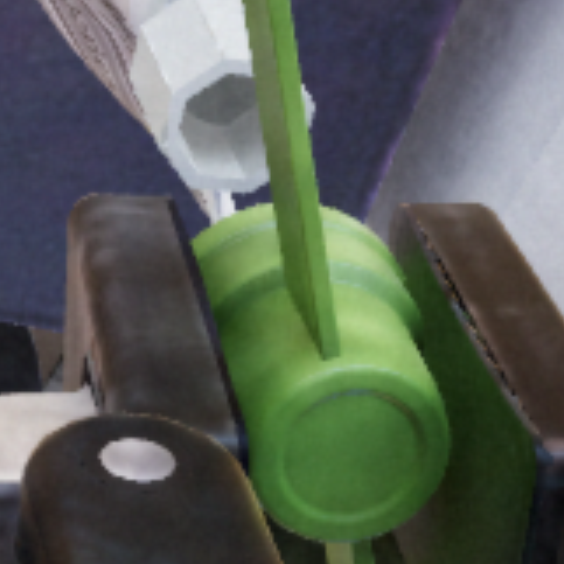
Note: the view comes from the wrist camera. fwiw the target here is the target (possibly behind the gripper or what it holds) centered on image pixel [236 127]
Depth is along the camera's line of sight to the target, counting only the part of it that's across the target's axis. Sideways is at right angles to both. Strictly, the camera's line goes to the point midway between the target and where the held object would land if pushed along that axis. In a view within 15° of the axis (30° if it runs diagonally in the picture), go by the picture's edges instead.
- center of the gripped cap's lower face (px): [275, 318]
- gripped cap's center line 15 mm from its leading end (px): [333, 421]
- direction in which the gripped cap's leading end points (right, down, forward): [-0.07, -0.39, 0.92]
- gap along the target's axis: 25.2 mm
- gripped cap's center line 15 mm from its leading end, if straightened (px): [331, 445]
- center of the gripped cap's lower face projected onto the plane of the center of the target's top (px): [197, 143]

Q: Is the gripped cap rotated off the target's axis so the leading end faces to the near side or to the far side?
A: far side

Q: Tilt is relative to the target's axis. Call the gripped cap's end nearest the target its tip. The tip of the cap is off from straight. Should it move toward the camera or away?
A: toward

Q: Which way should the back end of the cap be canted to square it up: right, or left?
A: It should be canted left.
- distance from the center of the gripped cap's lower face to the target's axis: 3.2 mm
